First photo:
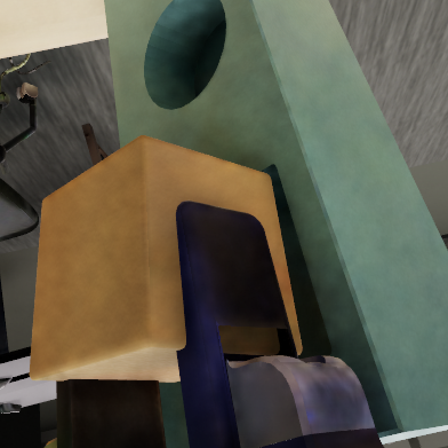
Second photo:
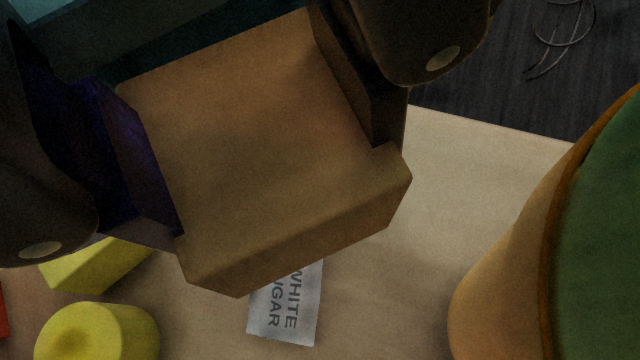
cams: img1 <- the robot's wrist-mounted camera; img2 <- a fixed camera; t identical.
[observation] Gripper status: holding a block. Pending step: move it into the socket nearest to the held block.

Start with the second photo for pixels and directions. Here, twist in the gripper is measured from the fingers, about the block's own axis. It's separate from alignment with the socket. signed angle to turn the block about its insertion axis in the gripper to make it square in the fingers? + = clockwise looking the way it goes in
-6°
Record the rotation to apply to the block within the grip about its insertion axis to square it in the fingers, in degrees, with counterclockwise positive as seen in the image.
+6°
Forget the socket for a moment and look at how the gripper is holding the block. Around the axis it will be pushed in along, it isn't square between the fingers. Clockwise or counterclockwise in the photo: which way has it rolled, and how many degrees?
clockwise, 6 degrees
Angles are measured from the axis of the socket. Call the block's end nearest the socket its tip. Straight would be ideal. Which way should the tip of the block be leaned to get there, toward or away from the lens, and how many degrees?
Away from the lens, 2°
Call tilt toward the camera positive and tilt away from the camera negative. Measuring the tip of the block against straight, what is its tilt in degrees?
+2°
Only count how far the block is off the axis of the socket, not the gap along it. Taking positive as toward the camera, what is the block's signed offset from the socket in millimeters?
-0.7 mm
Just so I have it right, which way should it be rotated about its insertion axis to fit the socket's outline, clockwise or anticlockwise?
Anticlockwise
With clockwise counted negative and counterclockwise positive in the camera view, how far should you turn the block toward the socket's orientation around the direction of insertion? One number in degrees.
+5°
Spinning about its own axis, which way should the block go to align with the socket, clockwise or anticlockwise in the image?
It should go anticlockwise.
